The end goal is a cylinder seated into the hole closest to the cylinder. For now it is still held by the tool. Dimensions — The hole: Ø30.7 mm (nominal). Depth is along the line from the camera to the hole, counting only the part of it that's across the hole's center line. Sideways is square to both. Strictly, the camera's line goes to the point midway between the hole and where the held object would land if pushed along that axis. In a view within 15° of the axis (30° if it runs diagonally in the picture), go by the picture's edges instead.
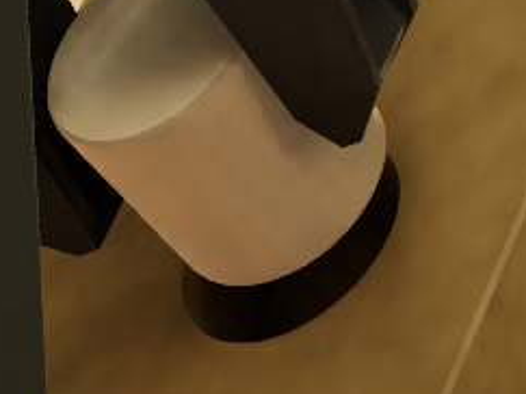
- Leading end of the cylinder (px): [285, 188]
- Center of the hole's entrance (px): [289, 237]
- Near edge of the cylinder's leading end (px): [338, 246]
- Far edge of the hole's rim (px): [237, 180]
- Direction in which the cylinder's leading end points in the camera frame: [0.58, 0.55, 0.60]
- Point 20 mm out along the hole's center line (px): [196, 136]
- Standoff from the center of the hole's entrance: 3.5 mm
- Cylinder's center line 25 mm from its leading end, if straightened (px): [168, 60]
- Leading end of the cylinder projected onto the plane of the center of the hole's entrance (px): [301, 205]

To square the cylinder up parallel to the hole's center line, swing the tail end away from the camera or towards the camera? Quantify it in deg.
Away, 2.3 deg

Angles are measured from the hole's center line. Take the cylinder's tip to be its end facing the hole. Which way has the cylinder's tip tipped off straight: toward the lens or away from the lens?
Away from the lens, by 2.3°.

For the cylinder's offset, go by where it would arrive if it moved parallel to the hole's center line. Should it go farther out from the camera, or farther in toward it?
Farther in toward the camera, 3.0 mm.
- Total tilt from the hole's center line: 2.4 deg
